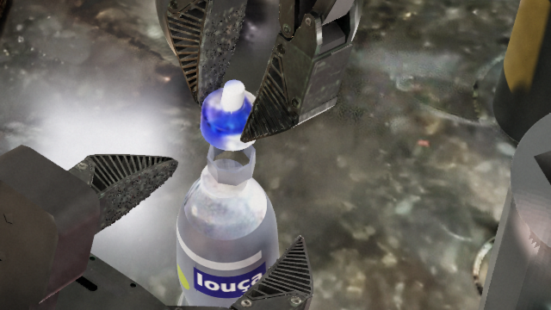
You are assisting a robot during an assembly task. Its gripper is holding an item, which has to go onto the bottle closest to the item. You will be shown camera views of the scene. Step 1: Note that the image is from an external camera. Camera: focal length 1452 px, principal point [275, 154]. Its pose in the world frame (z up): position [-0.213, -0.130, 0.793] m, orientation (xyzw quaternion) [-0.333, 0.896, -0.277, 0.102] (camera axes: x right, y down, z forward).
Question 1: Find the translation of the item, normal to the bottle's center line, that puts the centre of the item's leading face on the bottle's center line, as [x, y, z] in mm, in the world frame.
[-3.4, 3.6, 0.0]
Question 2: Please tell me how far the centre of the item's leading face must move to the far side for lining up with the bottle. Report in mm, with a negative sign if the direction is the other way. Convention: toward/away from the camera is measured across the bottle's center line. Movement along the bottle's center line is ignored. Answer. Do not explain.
-5.0
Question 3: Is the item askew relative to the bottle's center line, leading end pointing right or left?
Left
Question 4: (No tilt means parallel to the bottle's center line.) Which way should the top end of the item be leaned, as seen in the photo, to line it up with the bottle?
Left
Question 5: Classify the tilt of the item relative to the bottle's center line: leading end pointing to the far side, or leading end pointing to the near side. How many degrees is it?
Near side, 4.9°
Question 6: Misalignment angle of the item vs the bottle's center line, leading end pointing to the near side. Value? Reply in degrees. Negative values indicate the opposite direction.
4.9
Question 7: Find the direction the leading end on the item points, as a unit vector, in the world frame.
[0.01, 0.13, -0.99]
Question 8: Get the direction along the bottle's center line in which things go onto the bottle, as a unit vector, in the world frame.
[0.00, 0.00, -1.00]
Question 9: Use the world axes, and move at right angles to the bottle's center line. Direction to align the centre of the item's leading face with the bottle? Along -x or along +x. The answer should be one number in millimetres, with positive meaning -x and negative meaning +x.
3.4
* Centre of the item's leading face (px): [230, 128]
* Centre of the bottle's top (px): [231, 153]
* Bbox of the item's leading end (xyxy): [200, 105, 259, 151]
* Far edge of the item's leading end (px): [228, 105]
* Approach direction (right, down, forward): [0.00, 0.56, 0.83]
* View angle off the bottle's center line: 34.4°
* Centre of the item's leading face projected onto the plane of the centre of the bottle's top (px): [230, 145]
